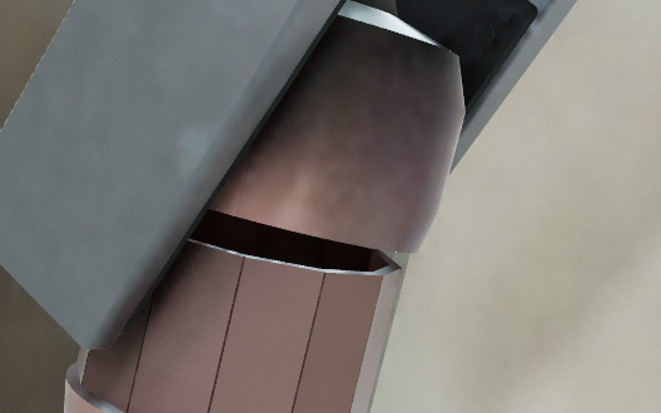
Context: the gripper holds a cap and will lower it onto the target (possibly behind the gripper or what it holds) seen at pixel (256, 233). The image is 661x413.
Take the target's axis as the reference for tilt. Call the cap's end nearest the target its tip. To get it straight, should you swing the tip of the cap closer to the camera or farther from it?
farther
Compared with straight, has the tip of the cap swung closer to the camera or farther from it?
closer
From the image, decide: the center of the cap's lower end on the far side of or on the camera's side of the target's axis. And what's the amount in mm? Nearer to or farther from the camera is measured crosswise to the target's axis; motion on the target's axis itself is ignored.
Far side, 1 mm
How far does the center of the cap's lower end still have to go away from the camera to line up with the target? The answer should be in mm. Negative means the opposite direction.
-1
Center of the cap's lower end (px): (261, 209)
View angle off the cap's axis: 86°
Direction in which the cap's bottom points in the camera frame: [-0.26, 0.97, 0.05]
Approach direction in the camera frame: [-0.23, 0.97, 0.11]
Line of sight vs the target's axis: 81°
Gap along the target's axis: 3 mm
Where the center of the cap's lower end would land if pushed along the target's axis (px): (256, 232)
